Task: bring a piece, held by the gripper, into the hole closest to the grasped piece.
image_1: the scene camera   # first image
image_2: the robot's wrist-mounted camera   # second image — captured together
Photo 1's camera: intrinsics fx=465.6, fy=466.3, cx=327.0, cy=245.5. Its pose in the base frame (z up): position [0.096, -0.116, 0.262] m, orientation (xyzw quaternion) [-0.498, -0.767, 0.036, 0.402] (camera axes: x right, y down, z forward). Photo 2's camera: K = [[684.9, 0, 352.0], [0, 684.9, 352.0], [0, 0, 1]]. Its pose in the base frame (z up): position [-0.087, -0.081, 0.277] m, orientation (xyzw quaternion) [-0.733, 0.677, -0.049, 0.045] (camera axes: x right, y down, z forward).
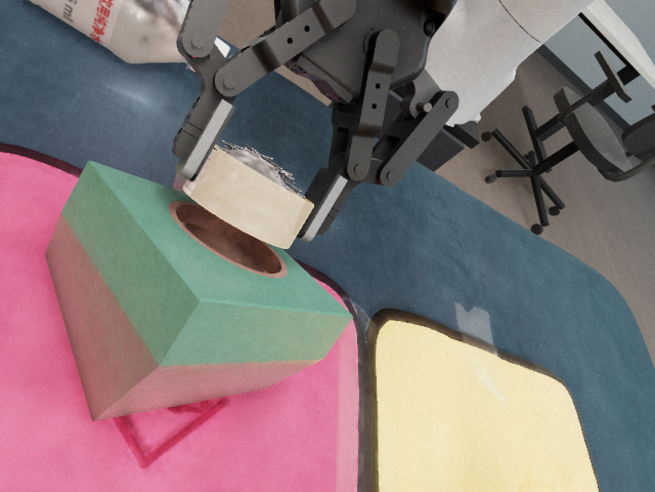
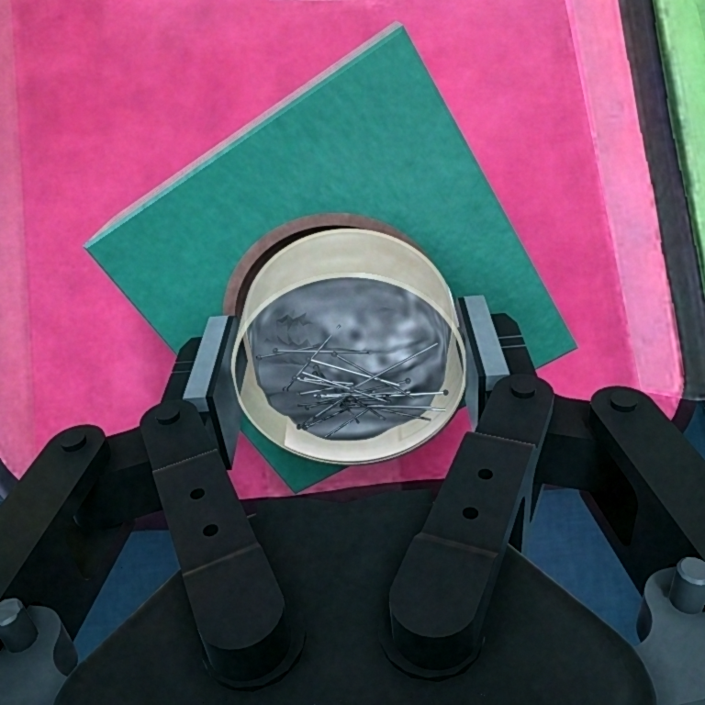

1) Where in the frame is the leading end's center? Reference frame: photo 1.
[237, 218]
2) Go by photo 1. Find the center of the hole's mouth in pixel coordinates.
[230, 238]
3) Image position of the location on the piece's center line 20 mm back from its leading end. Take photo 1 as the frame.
[257, 182]
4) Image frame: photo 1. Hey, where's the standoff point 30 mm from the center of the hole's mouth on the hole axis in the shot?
[261, 188]
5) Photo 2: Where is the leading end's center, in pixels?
[349, 325]
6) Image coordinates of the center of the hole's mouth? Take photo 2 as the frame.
[336, 323]
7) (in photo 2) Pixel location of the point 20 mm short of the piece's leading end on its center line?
[349, 367]
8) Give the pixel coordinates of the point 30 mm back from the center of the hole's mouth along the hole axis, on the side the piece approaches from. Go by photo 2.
[334, 373]
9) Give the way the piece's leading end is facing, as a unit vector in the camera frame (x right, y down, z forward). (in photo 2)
[0.00, -0.56, 0.83]
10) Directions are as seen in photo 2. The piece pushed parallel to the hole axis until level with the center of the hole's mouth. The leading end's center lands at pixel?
[349, 307]
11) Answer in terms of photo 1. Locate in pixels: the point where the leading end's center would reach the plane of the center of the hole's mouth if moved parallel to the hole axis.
[224, 238]
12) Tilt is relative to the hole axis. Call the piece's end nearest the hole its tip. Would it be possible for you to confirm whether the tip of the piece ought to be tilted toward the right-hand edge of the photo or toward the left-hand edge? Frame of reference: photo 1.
It ought to be tilted toward the left-hand edge.
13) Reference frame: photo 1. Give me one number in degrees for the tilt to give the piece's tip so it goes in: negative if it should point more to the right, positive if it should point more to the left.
+2°
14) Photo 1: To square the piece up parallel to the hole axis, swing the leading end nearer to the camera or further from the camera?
Further
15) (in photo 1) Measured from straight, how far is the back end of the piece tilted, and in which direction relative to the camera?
6°, away from the camera
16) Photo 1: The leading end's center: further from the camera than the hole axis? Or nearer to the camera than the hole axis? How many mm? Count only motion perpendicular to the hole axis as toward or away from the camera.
6.0 mm nearer
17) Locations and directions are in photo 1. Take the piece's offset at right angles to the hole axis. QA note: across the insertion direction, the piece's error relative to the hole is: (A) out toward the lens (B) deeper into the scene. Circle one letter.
A
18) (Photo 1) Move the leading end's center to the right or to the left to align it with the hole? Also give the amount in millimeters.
2.5 mm right
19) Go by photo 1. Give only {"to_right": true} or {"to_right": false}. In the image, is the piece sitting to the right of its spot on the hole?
{"to_right": false}
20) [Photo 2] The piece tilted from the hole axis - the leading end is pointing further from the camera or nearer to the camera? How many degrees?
6° nearer
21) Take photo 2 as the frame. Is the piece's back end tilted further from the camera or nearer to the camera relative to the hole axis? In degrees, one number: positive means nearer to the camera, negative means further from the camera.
-6
